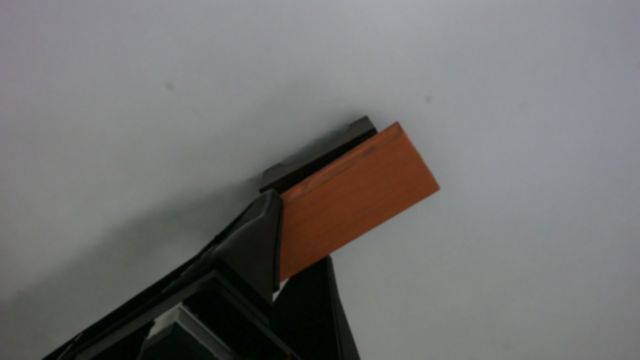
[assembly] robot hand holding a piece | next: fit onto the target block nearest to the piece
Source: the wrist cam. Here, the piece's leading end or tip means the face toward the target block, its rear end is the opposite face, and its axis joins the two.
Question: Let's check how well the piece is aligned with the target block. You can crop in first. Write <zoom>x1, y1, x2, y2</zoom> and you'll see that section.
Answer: <zoom>140, 40, 460, 360</zoom>
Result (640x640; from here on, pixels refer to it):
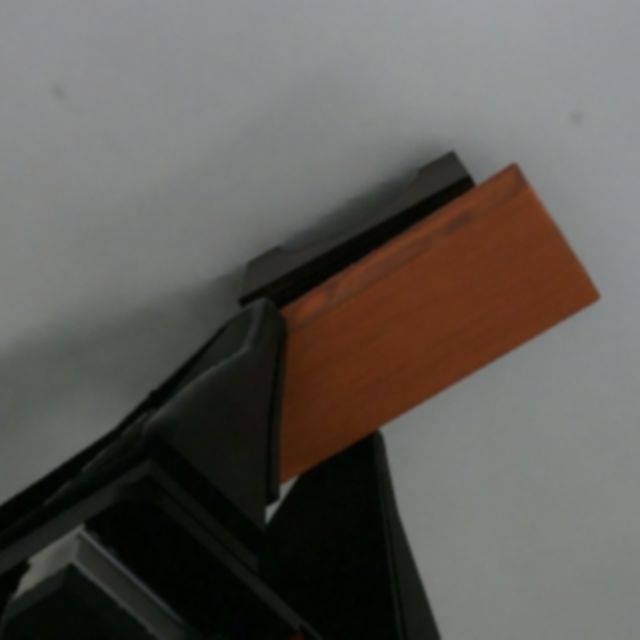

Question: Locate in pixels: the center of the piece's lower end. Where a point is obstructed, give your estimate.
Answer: (371, 324)

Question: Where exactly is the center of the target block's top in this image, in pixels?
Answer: (383, 293)

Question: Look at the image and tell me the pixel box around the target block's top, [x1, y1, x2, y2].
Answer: [234, 172, 530, 406]

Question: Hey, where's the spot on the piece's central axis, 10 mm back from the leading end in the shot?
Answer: (374, 349)

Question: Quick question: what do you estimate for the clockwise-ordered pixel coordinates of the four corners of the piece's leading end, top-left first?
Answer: (167, 380), (515, 159), (584, 266), (248, 466)

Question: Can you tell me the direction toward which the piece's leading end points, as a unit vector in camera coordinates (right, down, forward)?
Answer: [-0.04, -0.46, 0.89]

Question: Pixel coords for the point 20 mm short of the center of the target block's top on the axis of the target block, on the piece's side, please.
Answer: (389, 325)

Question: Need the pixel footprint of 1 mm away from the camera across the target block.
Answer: 4.2

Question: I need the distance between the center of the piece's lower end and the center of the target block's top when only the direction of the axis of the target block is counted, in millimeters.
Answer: 12.1

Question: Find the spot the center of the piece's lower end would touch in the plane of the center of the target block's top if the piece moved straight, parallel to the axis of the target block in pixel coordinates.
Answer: (368, 305)

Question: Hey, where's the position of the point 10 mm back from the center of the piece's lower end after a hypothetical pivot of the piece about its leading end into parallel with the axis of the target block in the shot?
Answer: (374, 342)

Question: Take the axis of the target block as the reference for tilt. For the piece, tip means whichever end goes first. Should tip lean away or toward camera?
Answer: away

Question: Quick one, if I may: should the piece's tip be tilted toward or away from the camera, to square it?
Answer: Away

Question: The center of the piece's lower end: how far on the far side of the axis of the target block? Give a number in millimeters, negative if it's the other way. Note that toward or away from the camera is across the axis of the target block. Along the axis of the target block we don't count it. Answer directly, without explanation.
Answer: 2.3

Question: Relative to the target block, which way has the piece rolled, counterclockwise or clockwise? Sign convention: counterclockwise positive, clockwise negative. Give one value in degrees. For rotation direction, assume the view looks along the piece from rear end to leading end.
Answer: 6.1

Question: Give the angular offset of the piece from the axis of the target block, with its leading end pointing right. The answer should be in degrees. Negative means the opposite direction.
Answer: 1.4

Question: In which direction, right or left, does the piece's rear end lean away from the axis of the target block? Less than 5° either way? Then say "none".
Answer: none
